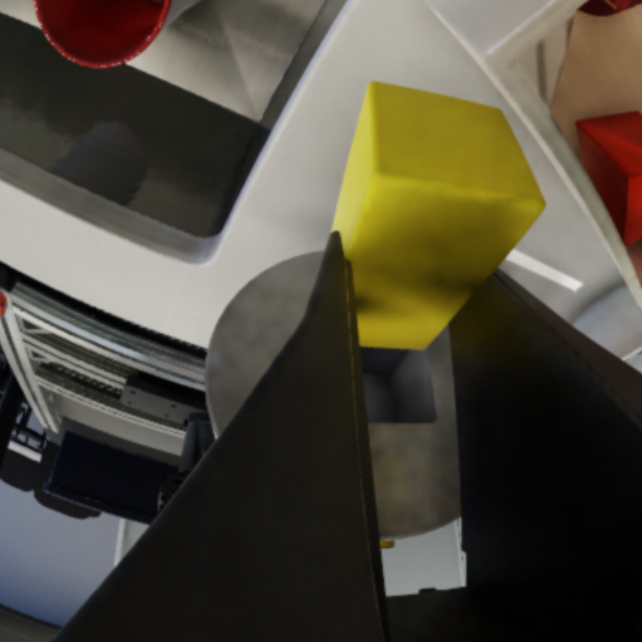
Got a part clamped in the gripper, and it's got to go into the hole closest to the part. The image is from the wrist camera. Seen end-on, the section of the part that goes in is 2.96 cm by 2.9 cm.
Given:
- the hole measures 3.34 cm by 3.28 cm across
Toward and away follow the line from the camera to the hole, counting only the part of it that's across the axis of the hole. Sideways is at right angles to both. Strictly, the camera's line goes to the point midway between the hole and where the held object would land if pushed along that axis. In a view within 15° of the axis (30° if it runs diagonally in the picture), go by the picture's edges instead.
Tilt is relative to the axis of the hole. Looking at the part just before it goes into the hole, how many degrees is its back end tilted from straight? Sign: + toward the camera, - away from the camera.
+8°

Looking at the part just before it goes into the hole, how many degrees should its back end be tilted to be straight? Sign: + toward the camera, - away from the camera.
-8°

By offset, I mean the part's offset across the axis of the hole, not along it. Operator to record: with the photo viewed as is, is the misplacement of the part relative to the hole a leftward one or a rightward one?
Leftward

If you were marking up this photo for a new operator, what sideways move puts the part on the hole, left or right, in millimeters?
Right, 11.1 mm

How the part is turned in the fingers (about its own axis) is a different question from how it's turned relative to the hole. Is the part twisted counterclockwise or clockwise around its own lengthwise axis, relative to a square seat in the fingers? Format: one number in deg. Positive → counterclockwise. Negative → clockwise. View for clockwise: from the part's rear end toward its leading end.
1

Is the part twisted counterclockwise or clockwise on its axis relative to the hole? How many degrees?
0 degrees

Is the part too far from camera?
Yes

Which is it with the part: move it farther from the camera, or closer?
Move it closer to the camera, 11.0 mm.

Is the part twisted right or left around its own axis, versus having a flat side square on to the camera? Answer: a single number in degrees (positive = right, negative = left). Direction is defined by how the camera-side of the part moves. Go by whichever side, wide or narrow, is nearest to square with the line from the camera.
24

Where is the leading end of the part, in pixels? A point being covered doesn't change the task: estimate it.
[373, 301]

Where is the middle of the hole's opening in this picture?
[378, 371]

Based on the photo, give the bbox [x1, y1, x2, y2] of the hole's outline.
[320, 318, 437, 423]

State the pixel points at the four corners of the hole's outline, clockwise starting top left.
[323, 318], [424, 329], [437, 423], [320, 419]

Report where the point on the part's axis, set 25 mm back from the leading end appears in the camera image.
[397, 251]

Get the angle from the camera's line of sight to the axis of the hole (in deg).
31 degrees

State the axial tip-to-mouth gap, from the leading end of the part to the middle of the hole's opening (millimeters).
14.3 mm

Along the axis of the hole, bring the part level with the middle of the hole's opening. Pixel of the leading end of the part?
[360, 327]
